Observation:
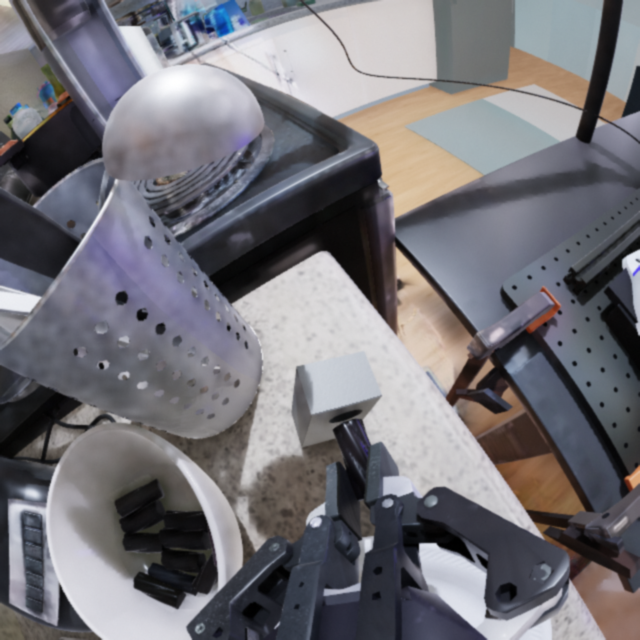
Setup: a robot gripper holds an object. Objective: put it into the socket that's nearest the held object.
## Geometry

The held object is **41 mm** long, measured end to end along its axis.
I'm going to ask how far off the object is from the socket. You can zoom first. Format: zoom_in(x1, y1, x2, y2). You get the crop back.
zoom_in(290, 370, 400, 480)
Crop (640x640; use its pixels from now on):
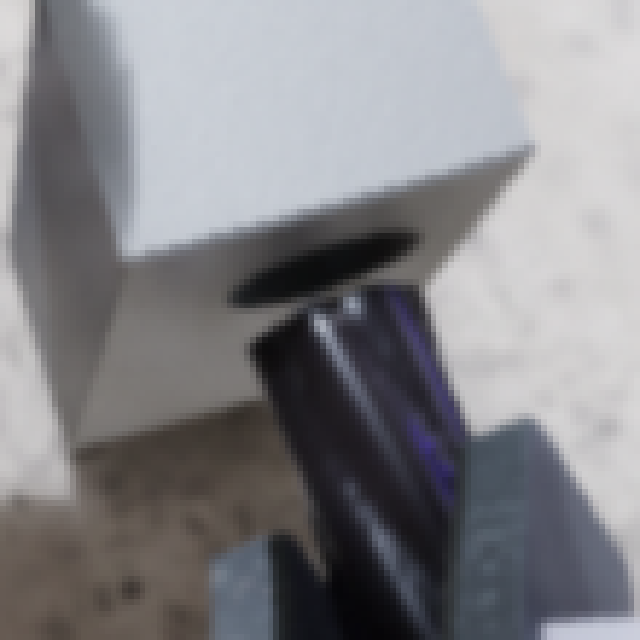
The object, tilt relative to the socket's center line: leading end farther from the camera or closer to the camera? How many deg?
0 degrees
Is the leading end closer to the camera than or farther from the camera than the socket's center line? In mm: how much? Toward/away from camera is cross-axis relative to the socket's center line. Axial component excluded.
Can't tell exactly from this view: probably between 11.0 mm closer and 0.0 mm. I'd look again from closer, or from another side.
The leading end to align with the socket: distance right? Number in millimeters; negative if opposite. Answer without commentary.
0.6
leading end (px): (332, 310)
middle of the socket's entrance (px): (324, 270)
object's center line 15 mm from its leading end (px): (386, 465)
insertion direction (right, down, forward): [-0.29, -0.81, 0.51]
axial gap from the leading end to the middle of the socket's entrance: 4.3 mm
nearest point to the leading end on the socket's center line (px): (339, 313)
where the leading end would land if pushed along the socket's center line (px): (317, 267)
